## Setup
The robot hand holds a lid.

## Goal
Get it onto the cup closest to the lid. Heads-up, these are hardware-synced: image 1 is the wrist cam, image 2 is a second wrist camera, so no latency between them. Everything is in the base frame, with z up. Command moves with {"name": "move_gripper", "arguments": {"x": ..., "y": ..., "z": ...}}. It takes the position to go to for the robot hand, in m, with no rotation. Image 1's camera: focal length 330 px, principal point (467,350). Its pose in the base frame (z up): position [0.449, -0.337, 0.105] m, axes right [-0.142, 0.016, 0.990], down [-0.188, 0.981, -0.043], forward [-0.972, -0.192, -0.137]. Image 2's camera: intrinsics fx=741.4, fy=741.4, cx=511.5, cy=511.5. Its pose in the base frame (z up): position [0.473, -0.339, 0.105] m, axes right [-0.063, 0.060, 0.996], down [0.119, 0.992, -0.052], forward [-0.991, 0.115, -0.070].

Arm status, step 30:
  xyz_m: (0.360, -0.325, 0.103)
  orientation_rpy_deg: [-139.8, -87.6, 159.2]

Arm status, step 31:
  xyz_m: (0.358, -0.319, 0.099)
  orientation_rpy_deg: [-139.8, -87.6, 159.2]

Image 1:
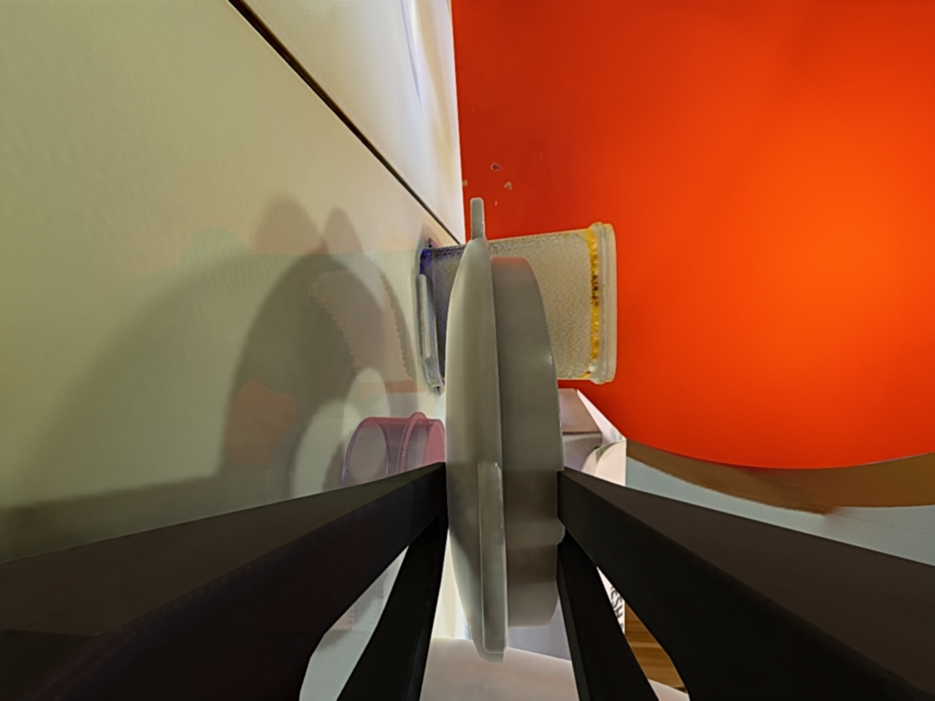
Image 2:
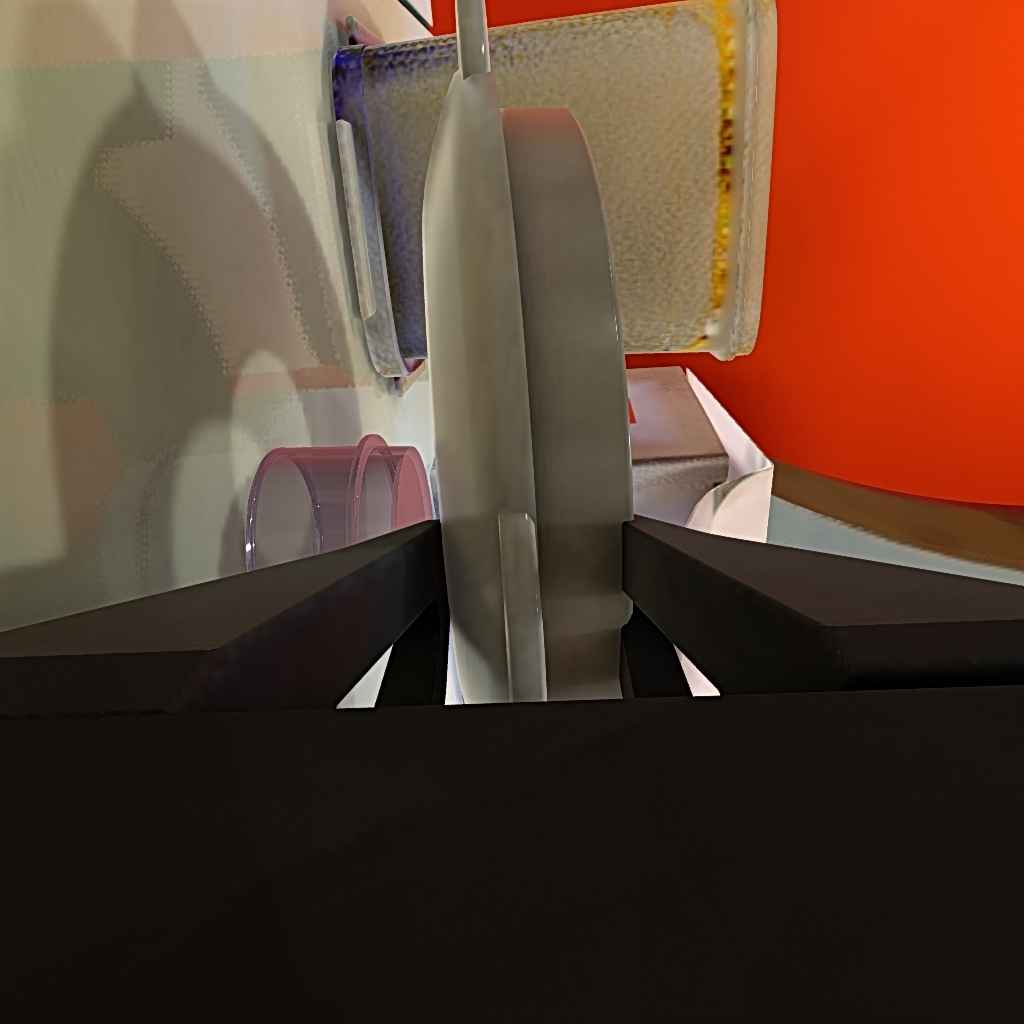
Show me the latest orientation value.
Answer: [-139.8, -87.6, 159.2]
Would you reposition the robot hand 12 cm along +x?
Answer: {"name": "move_gripper", "arguments": {"x": 0.478, "y": -0.319, "z": 0.099}}
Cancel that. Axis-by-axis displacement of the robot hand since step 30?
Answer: (-0.002, 0.006, -0.004)
